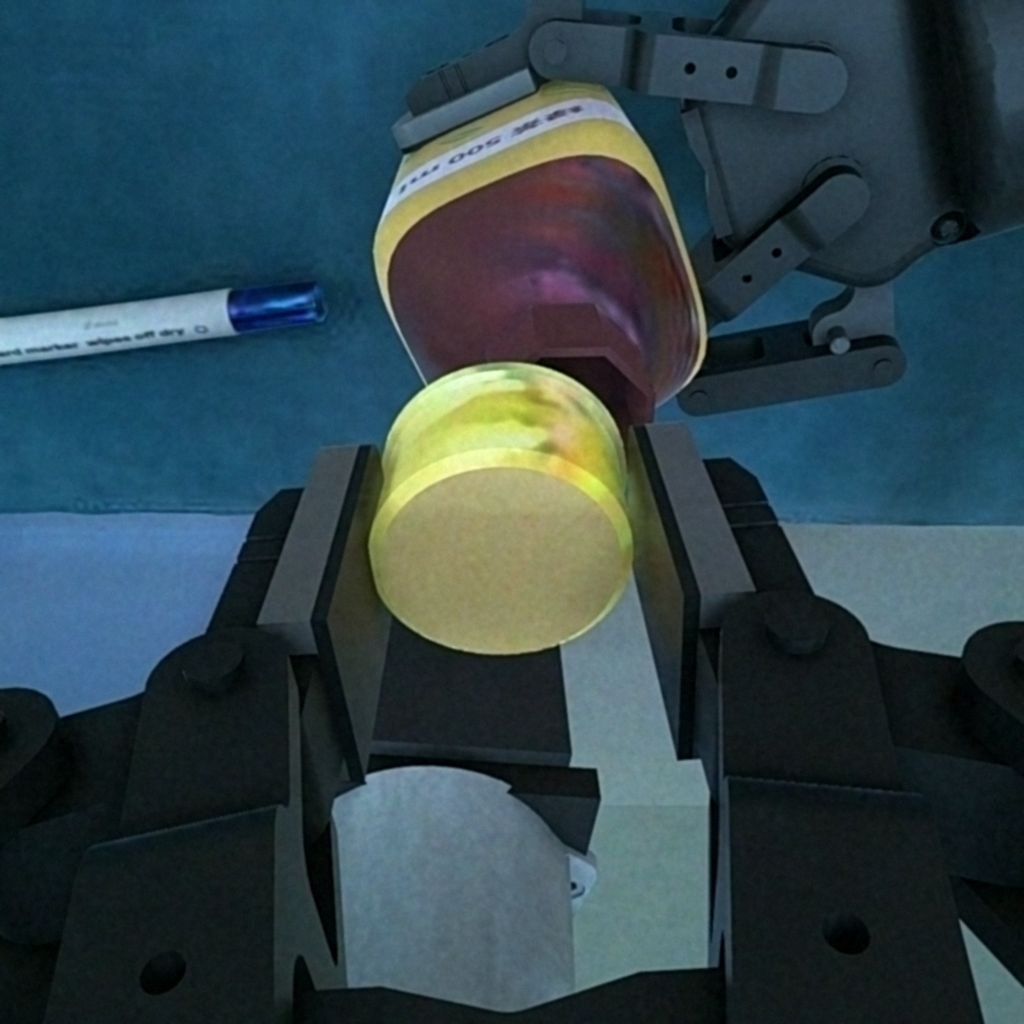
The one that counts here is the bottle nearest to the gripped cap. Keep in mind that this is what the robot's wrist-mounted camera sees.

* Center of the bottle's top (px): (571, 426)
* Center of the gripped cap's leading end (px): (504, 469)
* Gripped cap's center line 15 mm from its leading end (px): (504, 530)
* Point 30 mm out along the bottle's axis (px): (591, 533)
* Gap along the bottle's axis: 16.5 mm
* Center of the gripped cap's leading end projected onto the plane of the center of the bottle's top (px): (501, 417)
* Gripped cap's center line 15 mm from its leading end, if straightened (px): (507, 529)
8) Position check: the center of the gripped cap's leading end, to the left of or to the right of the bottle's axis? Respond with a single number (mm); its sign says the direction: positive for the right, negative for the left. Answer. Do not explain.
-10.5
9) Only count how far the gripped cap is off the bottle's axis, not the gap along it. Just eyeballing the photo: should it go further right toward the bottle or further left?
It should go further right.
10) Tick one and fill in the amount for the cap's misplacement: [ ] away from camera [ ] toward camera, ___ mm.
Toward camera, 3.1 mm
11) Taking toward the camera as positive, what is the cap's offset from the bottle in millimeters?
3.1 mm
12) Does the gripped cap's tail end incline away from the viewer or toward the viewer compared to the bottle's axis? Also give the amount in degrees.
Away, 1 degree
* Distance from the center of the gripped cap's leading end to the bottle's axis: 10.9 mm
